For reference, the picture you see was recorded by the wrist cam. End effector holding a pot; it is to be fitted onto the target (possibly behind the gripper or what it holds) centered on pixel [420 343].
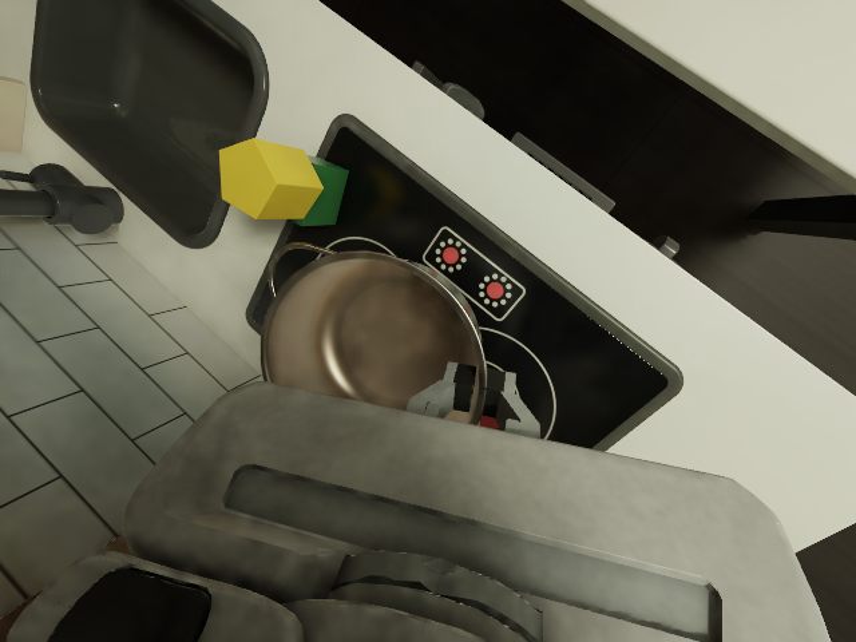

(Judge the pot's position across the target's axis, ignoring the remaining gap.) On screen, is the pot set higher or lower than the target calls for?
higher

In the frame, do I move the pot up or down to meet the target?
down

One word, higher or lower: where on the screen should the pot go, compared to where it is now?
lower

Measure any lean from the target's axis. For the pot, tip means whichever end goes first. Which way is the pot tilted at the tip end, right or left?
Left

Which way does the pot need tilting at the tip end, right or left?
Right

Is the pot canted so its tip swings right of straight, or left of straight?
Left

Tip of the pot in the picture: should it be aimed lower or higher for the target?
higher

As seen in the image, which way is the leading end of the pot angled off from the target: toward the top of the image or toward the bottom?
bottom

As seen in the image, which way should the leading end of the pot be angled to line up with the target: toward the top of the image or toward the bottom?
top
